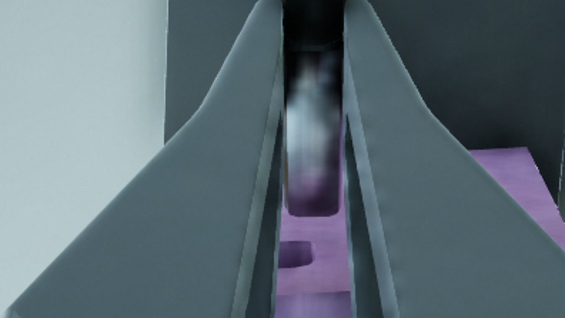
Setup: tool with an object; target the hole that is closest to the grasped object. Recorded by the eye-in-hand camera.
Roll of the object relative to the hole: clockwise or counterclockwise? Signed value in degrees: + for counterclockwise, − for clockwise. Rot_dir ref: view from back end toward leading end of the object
2
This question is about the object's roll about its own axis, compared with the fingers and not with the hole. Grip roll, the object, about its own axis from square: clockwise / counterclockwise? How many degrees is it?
Counterclockwise, 1°
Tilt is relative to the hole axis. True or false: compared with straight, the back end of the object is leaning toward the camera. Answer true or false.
true
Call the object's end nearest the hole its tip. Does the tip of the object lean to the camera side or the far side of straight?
It leans to the far side, by 28°.
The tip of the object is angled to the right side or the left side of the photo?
It is angled to the left side.
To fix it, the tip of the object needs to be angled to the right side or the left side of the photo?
It needs to be angled to the right side.
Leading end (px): x=312, y=198
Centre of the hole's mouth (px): x=276, y=255
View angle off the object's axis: 45°
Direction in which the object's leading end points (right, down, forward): [-0.03, 0.76, 0.65]
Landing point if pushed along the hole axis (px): x=316, y=251
